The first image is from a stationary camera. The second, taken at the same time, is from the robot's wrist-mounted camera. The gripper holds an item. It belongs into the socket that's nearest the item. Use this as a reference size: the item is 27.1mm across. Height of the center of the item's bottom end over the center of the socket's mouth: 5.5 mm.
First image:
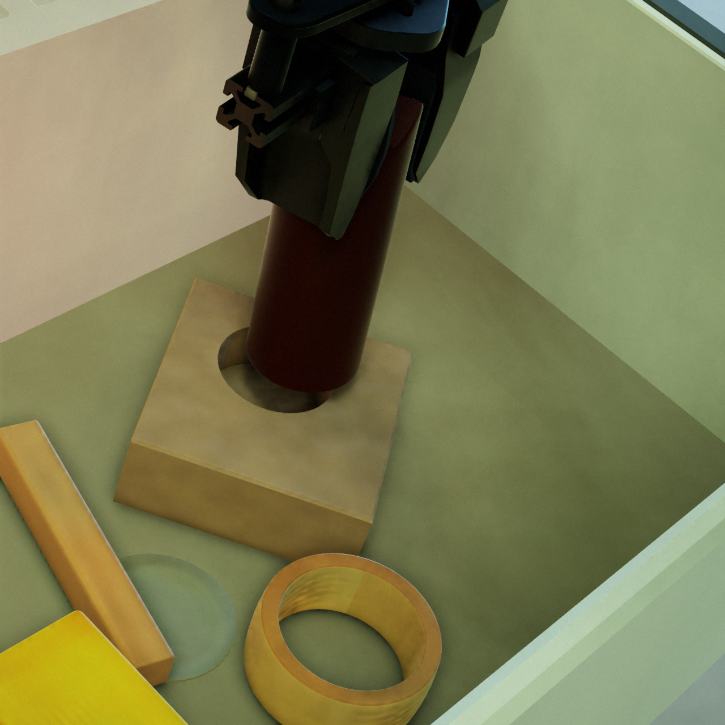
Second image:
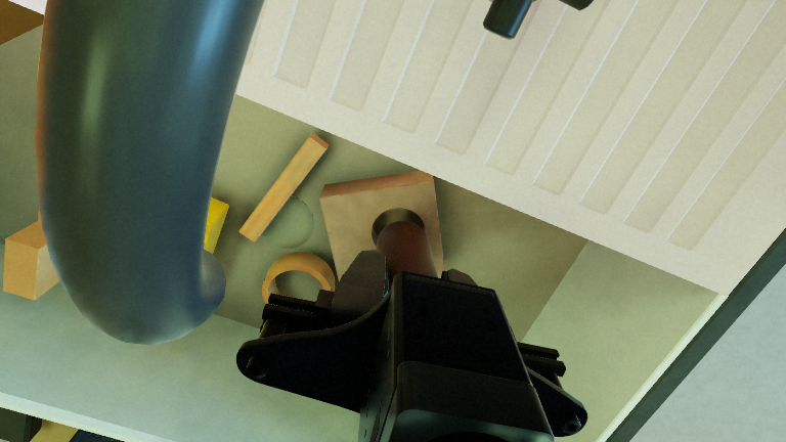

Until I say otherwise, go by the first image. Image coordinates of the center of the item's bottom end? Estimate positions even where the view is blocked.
[302, 354]
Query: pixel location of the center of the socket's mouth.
[276, 368]
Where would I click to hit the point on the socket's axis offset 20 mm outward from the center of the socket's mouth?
[298, 307]
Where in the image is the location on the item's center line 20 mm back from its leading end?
[317, 288]
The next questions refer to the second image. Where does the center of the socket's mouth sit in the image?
[398, 232]
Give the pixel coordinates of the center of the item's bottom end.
[402, 245]
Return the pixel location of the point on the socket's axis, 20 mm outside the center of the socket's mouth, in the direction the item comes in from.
[398, 250]
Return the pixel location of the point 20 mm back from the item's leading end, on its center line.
[404, 259]
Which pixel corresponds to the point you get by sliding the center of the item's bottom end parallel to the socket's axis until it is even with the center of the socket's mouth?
[402, 240]
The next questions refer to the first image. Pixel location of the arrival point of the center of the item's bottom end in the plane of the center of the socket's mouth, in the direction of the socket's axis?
[296, 371]
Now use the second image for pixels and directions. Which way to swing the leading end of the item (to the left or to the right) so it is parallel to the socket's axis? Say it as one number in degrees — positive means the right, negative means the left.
1
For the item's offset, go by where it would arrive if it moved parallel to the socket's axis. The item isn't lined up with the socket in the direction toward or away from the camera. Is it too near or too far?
Too far
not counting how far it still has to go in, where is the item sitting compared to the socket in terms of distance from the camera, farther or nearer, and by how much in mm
farther, 4.5 mm
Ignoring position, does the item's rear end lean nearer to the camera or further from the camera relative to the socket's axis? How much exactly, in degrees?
nearer, 6 degrees
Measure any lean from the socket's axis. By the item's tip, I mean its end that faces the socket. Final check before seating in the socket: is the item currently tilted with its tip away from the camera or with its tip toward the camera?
It is tilted with its tip 6° away from the camera.
